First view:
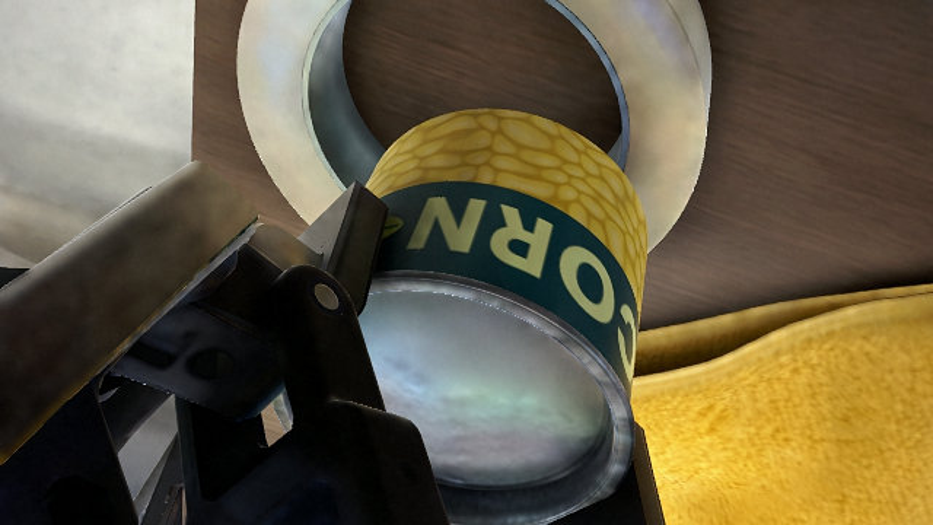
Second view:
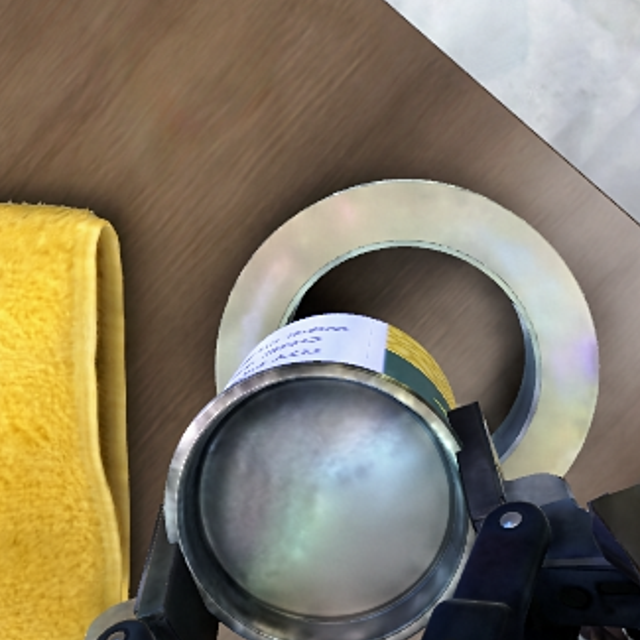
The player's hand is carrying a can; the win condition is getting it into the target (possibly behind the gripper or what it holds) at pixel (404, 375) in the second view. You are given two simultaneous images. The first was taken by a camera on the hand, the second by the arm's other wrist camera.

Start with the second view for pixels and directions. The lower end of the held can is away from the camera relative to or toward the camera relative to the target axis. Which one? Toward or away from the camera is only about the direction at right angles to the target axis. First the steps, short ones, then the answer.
The second view: leading end at (340, 428), target at (404, 375)
The first view: leading end at (503, 233), target at (460, 125)
Let g be the gap along the axis, d the offset away from the second view's camera, and s the offset to the right in the second view
s ≈ -16.5 mm
In the second view it looks 14.1 mm out along the axis: 0.26 g + 0.96 d + 0.12 s = 14.1
In the first view it looks 17.2 mm out along the axis: 0.56 g - 0.57 d - 0.6 s = 17.2
Solving: g = 23.6 mm, d = 10.4 mm
Final answer: away
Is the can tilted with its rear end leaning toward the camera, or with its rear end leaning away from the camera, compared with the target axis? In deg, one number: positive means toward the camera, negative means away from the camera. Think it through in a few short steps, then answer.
Leading end at (340, 428)
50 mm back along its center line: (323, 504)
If it were straight, that would be at (324, 501)
The difference has a component of 3.5 px away from the camera
At about 4.38 px/mm, that's 3.5 / 4.38 = 0.8 mm
Its rear end leans asin(0.8 / 50) = 1° that way, so its leading end points toward the camera
Final answer: -1
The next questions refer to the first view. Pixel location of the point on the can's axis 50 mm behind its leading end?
(451, 397)
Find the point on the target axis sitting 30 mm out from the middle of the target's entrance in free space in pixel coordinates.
(426, 197)
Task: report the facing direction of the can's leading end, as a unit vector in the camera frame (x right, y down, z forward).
[0.22, -0.62, 0.75]
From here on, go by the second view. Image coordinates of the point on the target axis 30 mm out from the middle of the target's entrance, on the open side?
(405, 404)
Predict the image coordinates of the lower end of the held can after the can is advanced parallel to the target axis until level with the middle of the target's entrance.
(345, 402)
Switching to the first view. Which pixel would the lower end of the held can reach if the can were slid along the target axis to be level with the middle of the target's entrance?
(523, 174)
